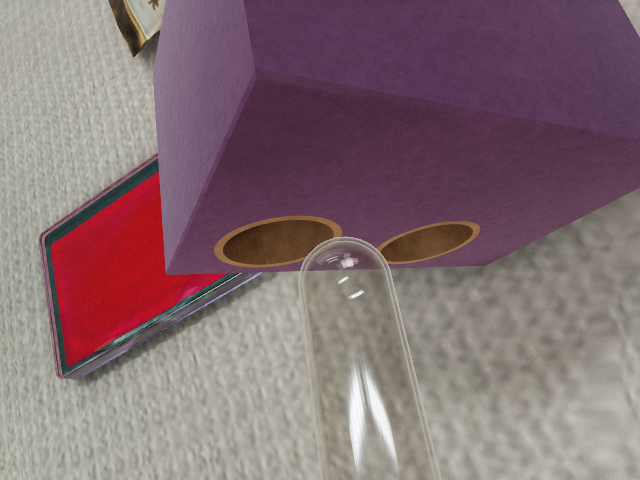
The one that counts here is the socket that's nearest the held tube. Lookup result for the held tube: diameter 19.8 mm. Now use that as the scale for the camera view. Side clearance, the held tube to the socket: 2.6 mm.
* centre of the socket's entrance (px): x=279, y=244
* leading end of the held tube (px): x=337, y=244
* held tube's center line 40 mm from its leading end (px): x=372, y=434
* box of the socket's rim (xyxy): [223, 219, 333, 264]
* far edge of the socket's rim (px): x=285, y=262
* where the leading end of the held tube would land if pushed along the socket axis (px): x=335, y=233
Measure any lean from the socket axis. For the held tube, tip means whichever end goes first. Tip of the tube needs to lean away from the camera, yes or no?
No
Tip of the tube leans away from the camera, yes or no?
Yes
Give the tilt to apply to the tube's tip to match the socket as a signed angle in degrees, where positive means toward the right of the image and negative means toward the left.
-2°
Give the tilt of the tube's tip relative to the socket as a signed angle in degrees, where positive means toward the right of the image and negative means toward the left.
+2°
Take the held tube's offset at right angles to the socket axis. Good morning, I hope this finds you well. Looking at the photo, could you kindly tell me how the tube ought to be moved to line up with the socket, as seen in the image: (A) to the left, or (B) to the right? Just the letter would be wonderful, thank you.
A
